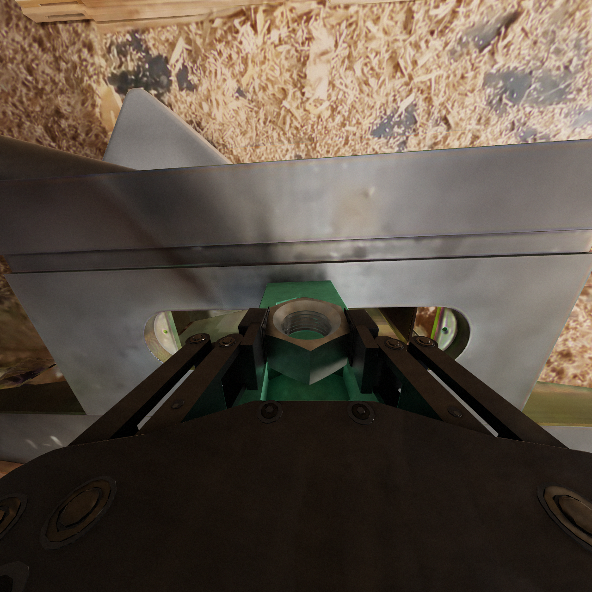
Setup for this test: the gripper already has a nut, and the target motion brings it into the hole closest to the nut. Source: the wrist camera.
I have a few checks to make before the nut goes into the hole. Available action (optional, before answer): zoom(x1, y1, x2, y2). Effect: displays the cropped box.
zoom(240, 280, 430, 470)
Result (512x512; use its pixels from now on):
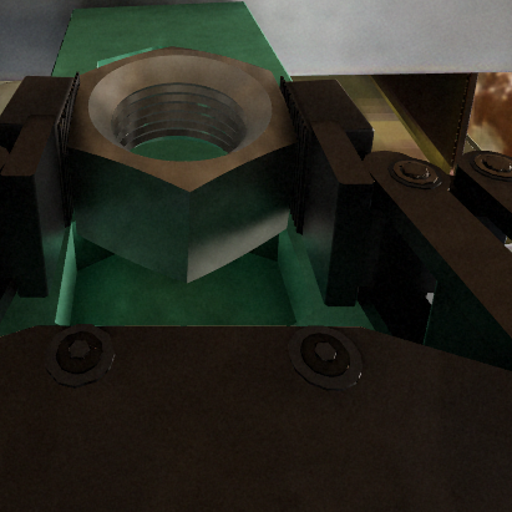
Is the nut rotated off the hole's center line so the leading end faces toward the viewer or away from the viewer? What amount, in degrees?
7° away
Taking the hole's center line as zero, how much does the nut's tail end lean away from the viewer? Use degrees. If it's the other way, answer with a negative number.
-7
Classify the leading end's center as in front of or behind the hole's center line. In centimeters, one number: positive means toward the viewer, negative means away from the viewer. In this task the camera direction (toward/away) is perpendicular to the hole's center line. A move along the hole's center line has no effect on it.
-0.88
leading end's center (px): [177, 191]
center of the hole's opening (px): [180, 261]
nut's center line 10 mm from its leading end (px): [178, 146]
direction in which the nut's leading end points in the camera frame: [0.01, 0.88, 0.48]
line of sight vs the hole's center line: 47°
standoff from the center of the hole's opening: 0.72 cm
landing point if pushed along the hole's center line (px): [178, 225]
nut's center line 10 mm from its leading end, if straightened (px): [176, 141]
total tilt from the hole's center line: 7°
